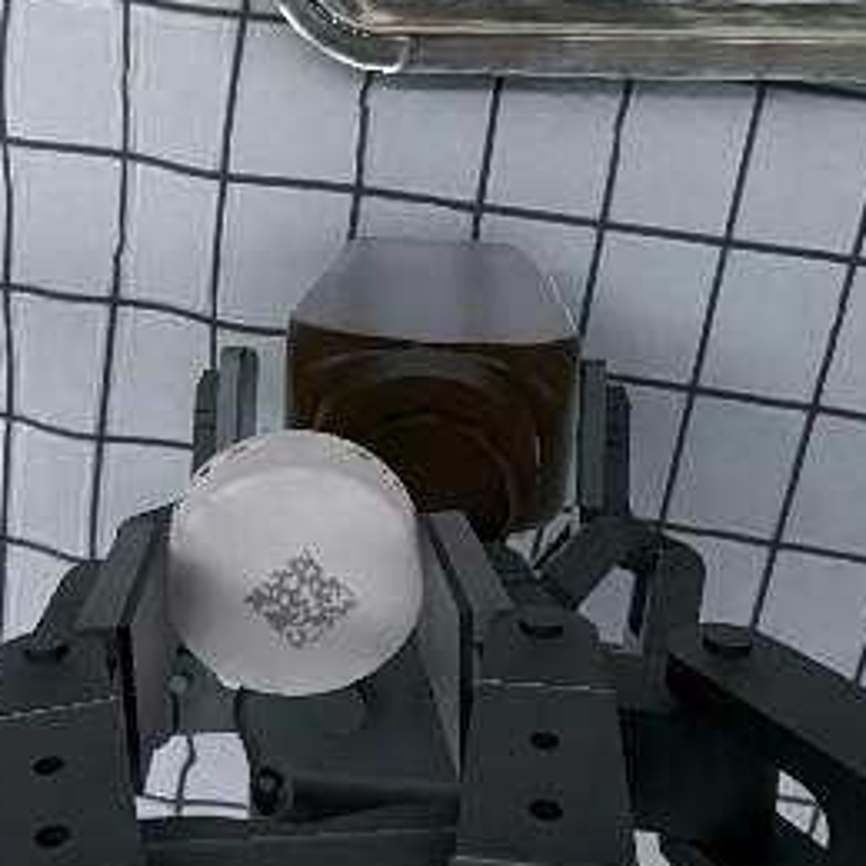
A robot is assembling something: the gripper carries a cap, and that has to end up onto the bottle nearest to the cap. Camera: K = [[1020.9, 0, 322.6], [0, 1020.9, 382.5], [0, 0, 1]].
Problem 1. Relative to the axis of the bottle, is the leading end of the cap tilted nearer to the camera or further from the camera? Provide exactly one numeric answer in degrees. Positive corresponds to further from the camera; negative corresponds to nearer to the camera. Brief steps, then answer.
If it were straight, the cap would be seen about 26° from end-on
It's seen about 29° from end-on
Its rear end leans 29 - 26 = 3° further from the camera, so its leading end points nearer to the camera
Answer: -3
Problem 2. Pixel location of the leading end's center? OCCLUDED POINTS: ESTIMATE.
(294, 544)
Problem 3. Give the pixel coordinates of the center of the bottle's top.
(423, 504)
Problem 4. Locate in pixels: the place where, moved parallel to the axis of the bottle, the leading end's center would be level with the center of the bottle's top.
(312, 487)
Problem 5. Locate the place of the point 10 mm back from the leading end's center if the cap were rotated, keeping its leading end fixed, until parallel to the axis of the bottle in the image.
(285, 574)
